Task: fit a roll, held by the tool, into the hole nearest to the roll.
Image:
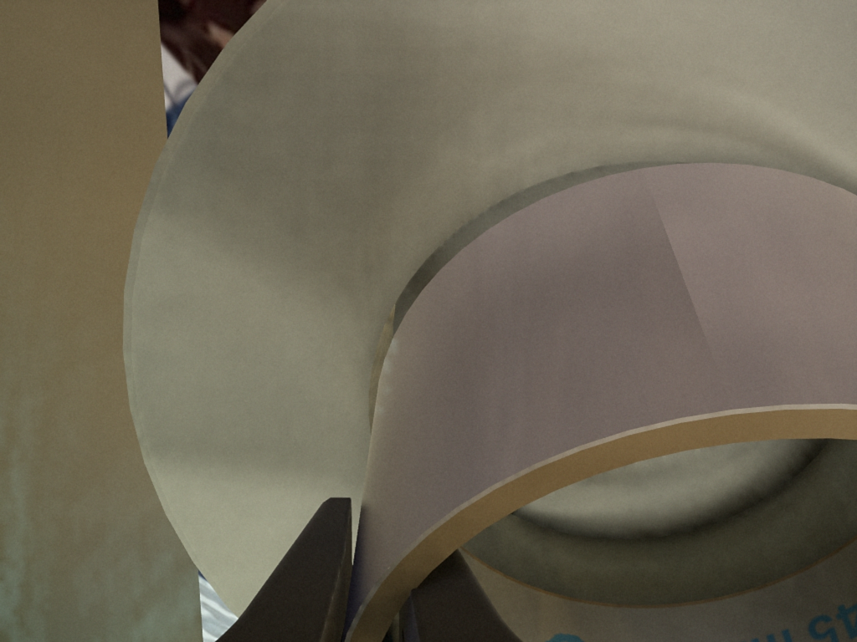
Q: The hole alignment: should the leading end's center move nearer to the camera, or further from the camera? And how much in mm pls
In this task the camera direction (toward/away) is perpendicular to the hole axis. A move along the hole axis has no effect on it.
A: Further, 4.8 mm
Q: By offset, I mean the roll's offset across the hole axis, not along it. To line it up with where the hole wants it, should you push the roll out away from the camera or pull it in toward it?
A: Push out
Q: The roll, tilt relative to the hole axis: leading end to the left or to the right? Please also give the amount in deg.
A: Left, 2 deg
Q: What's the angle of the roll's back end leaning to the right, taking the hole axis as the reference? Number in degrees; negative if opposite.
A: 2
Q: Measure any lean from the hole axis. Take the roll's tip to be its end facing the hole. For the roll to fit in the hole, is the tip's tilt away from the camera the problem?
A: No
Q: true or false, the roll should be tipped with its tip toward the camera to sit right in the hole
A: false
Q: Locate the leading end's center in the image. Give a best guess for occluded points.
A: x=664, y=431
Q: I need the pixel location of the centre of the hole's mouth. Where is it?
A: x=636, y=427
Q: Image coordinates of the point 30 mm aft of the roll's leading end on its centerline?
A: x=709, y=601
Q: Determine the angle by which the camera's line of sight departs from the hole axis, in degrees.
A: 32 deg
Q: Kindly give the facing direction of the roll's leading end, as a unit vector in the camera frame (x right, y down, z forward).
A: [0.04, -0.56, 0.83]
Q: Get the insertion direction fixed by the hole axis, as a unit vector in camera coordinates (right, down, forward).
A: [0.11, -0.42, 0.90]
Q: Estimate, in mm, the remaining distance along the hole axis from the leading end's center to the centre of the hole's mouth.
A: 9.9 mm
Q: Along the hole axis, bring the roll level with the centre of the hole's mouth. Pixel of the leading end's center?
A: x=656, y=396
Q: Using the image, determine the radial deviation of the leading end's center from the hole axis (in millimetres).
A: 6.1 mm
